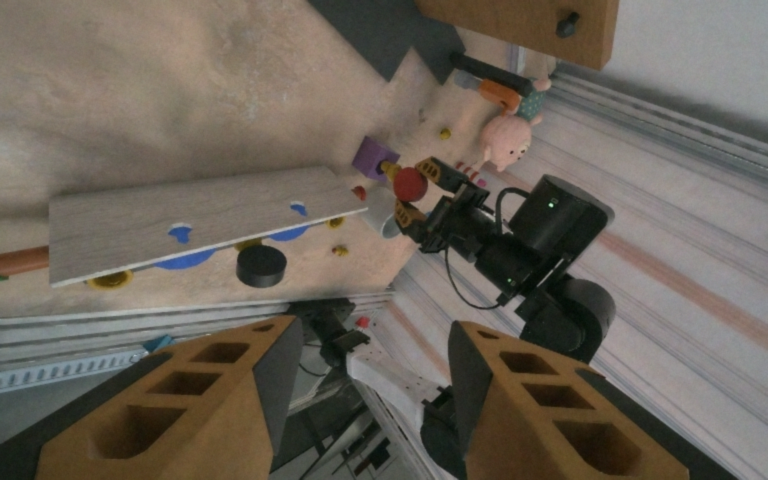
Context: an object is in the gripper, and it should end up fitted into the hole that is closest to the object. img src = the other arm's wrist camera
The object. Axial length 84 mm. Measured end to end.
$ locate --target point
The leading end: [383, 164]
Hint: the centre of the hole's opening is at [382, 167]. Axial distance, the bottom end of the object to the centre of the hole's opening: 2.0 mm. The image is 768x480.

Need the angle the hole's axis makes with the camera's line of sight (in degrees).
50 degrees
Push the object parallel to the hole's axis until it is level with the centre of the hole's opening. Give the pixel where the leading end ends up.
[383, 164]
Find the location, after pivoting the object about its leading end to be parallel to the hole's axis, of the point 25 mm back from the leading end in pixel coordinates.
[394, 172]
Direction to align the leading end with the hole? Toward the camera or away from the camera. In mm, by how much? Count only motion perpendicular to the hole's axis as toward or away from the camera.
Unclear from this view: somewhere between 3.0 mm toward and 8.0 mm away. I'd look again from closer, or from another side.
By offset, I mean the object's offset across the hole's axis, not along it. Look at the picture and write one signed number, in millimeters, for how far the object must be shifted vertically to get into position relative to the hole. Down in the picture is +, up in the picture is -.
+3.5 mm
